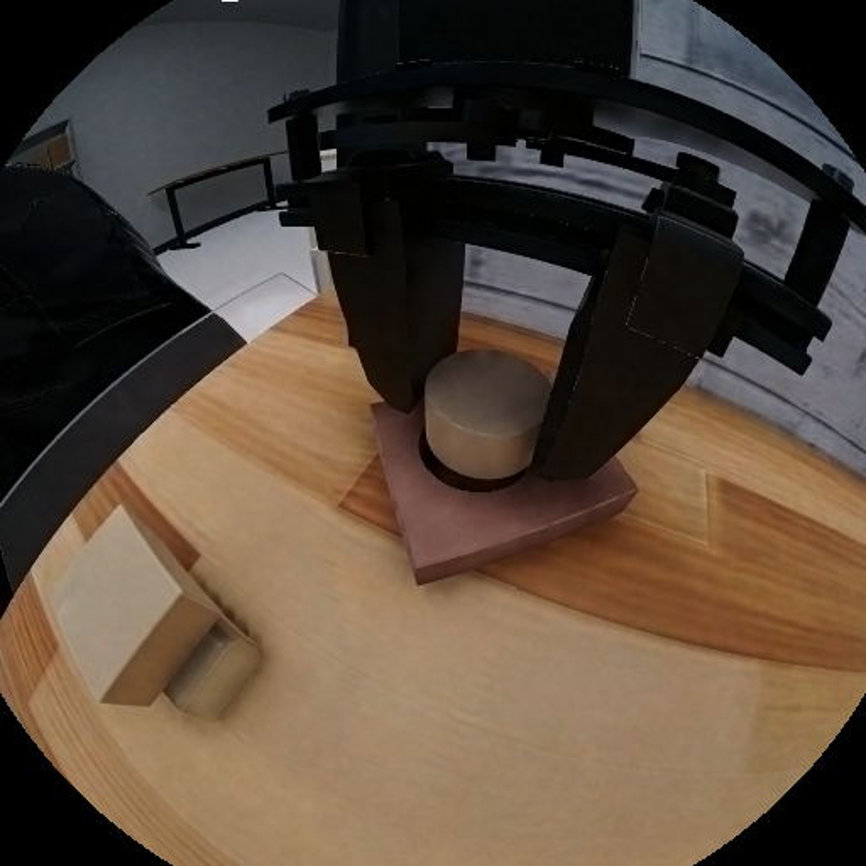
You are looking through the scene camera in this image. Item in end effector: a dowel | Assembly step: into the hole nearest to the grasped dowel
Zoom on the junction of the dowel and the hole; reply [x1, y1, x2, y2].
[390, 350, 640, 600]
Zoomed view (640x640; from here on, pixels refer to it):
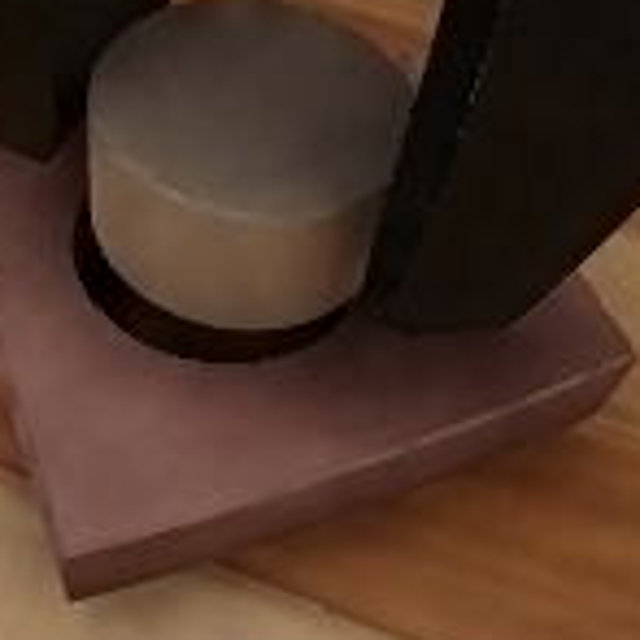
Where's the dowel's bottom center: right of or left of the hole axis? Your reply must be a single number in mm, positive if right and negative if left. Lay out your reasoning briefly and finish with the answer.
Bottom at (239, 210), hole at (220, 239)
Gap along the axis ≈ 3.4 mm
Pushed straight in, it lands at (235, 235)
Its miss has a component of 14.3 px right
Scale that way ≈ 10.68 px/mm
Offset = 14.3 / 10.68 = 1.3 mm
Final answer: 1.3
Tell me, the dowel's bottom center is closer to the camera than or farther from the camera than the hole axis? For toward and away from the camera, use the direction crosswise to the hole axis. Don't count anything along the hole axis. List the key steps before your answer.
Bottom at (239, 210), hole at (220, 239)
Gap along the axis ≈ 3.4 mm
Pushed straight in, it lands at (235, 235)
Its miss has a component of 7.0 px farther from the camera
Scale that way ≈ 7.95 px/mm
Offset = 7.0 / 7.95 = 0.9 mm
Final answer: farther
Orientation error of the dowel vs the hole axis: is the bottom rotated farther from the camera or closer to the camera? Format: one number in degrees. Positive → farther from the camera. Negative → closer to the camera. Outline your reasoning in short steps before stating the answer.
If it were straight, the dowel would be seen about 43° from end-on
It's seen about 42° from end-on
Its upper end leans 43 - 42 = 1° closer to the camera, so its bottom points farther from the camera
Final answer: 1
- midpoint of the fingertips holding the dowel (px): (245, 167)
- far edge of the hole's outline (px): (235, 141)
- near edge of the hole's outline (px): (199, 361)
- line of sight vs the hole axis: 41 degrees
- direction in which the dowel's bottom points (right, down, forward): [0.00, 0.66, 0.75]
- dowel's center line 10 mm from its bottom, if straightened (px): (252, 129)
